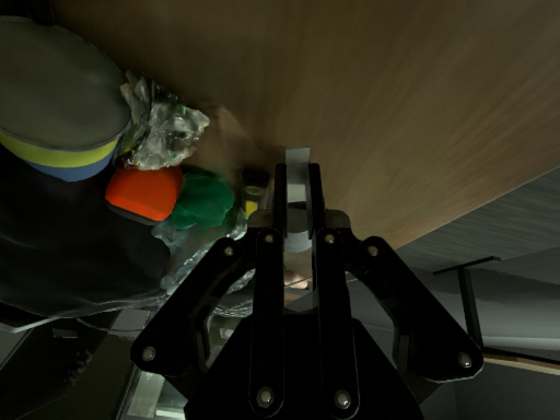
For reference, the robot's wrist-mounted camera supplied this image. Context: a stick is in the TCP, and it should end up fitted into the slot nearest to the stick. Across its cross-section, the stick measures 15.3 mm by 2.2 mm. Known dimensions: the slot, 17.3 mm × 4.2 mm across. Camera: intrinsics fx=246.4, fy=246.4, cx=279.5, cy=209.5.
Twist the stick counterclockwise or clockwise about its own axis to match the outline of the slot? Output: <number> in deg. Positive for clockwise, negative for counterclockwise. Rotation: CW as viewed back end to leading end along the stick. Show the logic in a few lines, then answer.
Across its leading end, its midline runs from [284, 202] to [305, 199]
Matched to the slot, that would run from [284, 199] to [305, 202]
So it's rolled about 14° counterclockwise
=> 14

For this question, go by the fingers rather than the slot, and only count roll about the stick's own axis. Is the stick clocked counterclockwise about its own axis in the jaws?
Yes

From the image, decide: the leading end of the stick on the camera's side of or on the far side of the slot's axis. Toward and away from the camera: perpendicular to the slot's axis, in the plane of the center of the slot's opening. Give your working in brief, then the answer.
Leading end at [294, 200], slot at [295, 205]
Gap along the axis ≈ 3.7 mm
Pushed straight in, it lands at [294, 203]
Its miss has a component of 2.4 px away from the camera
Scale that way ≈ 1.24 px/mm
Offset = 2.4 / 1.24 = 1.9 mm
=> Far side

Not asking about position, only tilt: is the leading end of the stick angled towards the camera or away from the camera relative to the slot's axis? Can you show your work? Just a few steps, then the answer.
Leading end at [294, 200]
50 mm back along its center line: [297, 155]
If it were straight, that would be at [296, 152]
The difference has a component of 2.2 px towards the camera
At about 1.53 px/mm, that's 2.2 / 1.53 = 1.4 mm
Its back end leans asin(1.4 / 50) = 2° that way, so its leading end points away from the camera
=> Away

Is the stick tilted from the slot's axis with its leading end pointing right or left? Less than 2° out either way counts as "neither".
neither
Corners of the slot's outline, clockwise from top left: [283, 202], [307, 204], [307, 209], [282, 207]
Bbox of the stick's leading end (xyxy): [283, 198, 306, 203]
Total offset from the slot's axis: 1.9 mm
